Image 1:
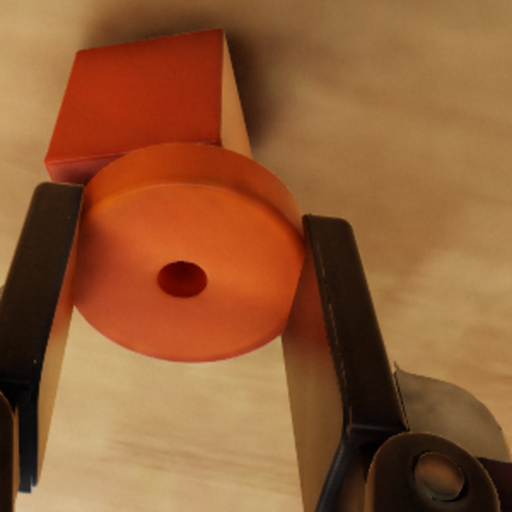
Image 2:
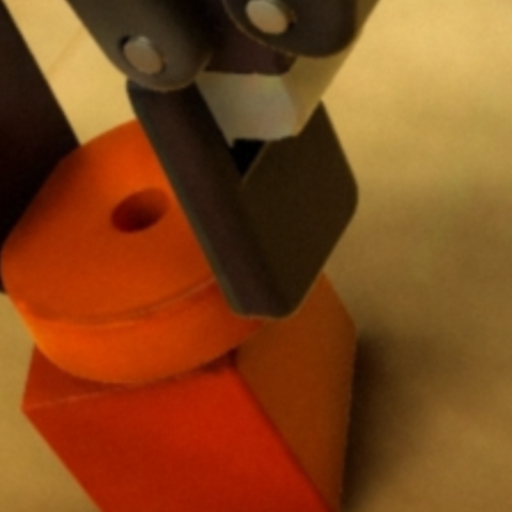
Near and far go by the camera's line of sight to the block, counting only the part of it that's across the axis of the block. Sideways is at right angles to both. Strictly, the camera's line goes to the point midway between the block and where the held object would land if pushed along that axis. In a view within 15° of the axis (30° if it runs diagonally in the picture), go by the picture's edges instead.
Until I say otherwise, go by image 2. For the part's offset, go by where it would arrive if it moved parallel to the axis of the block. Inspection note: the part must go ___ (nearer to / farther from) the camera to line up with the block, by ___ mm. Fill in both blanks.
Farther from, 4 mm
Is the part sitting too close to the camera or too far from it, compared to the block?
Too close
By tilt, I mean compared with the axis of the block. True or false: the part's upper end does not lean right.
false
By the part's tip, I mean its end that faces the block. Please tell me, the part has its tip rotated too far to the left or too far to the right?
Too far to the left.
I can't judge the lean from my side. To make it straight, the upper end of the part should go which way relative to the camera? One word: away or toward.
toward
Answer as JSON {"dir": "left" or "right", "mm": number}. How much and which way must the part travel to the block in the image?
{"dir": "left", "mm": 4}
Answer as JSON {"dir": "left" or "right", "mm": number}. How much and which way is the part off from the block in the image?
{"dir": "right", "mm": 4}
